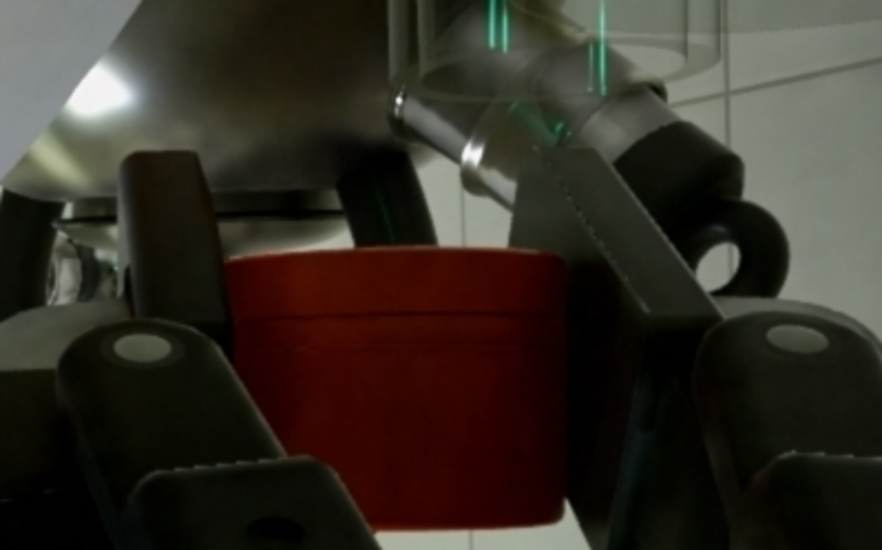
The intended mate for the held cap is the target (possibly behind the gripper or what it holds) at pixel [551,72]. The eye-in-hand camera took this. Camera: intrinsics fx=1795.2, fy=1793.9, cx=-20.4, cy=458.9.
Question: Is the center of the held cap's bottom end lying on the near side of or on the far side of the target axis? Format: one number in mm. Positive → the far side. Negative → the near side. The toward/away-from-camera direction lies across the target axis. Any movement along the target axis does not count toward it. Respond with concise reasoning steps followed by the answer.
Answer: Leading end at [375, 265], target at [551, 72]
Gap along the axis ≈ 14.9 mm
Pushed straight on, it lands at [372, 93]
Its miss has a component of 9.1 px to the far side
Scale that way ≈ 2.2 px/mm
Offset = 9.1 / 2.2 = 4.1 mm
So: 4.1
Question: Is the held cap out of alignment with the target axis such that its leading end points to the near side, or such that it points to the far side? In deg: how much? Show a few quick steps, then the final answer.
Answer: If it were straight, the held cap would be seen about 85° from end-on
It's seen about 85° from end-on
Its tail end leans 85 - 85 = 0°
So: 0°
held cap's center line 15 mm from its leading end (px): [376, 437]
